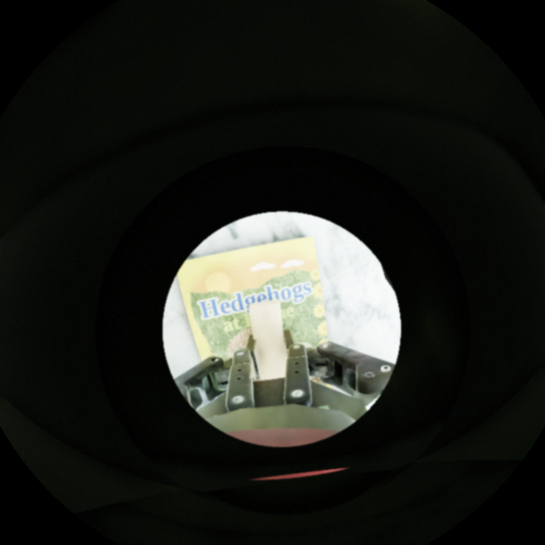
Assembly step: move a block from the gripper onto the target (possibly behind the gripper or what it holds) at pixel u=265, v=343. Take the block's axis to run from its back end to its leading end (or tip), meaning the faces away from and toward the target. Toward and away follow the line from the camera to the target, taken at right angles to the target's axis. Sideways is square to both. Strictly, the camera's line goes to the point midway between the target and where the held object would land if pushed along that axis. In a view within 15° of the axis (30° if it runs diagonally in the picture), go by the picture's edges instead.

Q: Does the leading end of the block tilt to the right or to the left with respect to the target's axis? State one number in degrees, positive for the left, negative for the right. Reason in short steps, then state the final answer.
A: Leading end at [270, 341]
10 mm back along its center line: [270, 346]
If it were straight, that would be at [272, 345]
The difference has a component of 2.2 px to the left
At about 1.18 px/mm, that's 2.2 / 1.18 = 1.9 mm
Its back end leans asin(1.9 / 10) = 11° that way, so its leading end points to the right
Final answer: -11
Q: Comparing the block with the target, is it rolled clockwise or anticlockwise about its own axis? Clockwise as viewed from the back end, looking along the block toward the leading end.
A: Clockwise
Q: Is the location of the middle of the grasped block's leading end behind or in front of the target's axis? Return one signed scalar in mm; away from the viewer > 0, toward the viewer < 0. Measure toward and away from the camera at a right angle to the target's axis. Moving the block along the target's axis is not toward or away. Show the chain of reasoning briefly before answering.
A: Leading end at [270, 341], target at [265, 343]
Gap along the axis ≈ 15.1 mm
Pushed straight on, it lands at [266, 335]
Its miss has a component of 6.6 px toward the viewer
Scale that way ≈ 0.94 px/mm
Offset = 6.6 / 0.94 = 7.0 mm
Final answer: -7.0
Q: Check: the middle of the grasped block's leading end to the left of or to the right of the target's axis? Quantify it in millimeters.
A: 4.5 mm right
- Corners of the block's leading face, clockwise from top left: [250, 302], [279, 299], [288, 374], [262, 377]
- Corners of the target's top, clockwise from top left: [174, 262], [313, 235], [333, 393], [226, 424]
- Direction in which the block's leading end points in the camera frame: [-0.01, -0.09, 1.00]
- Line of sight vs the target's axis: 26°
